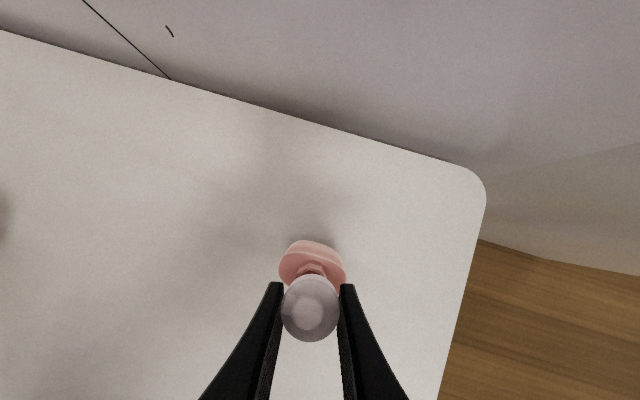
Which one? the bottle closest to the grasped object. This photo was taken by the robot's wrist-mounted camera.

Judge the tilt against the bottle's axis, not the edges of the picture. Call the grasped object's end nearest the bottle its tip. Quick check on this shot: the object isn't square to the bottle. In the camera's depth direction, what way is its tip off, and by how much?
Away from the camera, 4°

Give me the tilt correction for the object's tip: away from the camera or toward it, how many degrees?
Toward the camera, 4°

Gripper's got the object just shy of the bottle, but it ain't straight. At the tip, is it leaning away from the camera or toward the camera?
Away

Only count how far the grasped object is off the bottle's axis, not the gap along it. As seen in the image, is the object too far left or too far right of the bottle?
Too far right

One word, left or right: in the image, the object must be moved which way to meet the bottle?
left

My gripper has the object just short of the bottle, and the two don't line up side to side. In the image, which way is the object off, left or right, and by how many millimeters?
Right, 2 mm
